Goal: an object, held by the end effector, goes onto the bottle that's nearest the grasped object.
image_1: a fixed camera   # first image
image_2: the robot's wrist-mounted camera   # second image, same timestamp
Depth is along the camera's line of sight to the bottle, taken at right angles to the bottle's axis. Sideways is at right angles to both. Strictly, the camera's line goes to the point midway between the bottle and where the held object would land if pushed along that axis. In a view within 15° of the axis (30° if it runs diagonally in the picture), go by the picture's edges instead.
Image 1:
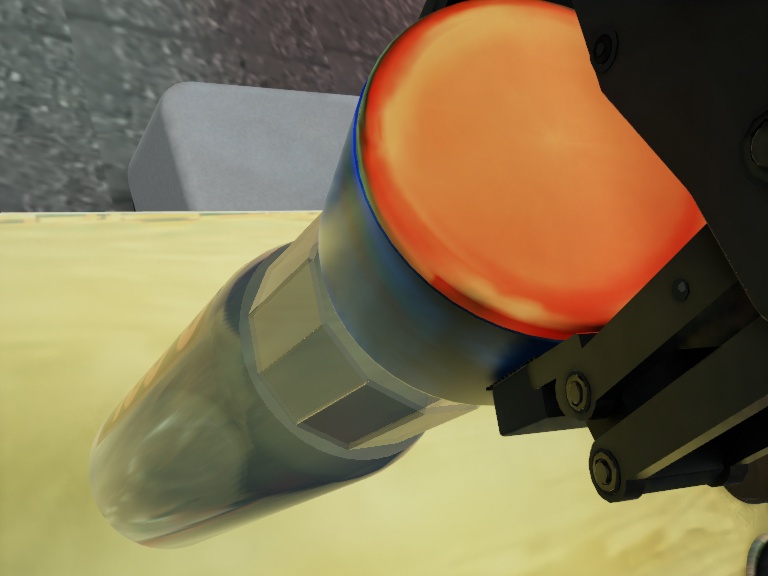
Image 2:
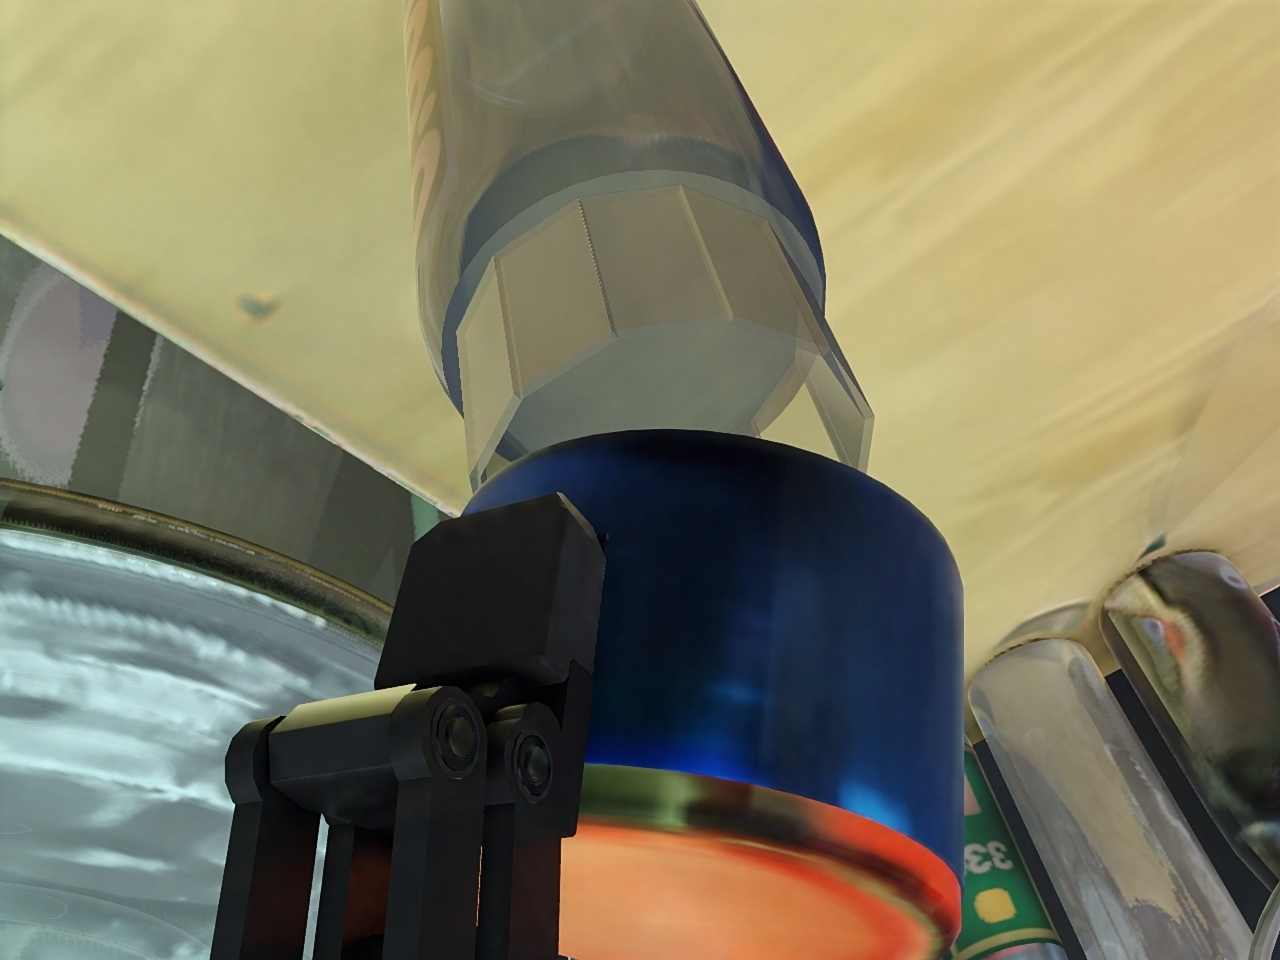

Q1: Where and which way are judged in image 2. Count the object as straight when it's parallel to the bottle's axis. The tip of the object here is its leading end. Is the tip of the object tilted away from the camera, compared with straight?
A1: No
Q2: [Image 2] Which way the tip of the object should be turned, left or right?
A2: It should be turned to the left.
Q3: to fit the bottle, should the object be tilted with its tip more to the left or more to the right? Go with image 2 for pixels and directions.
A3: left
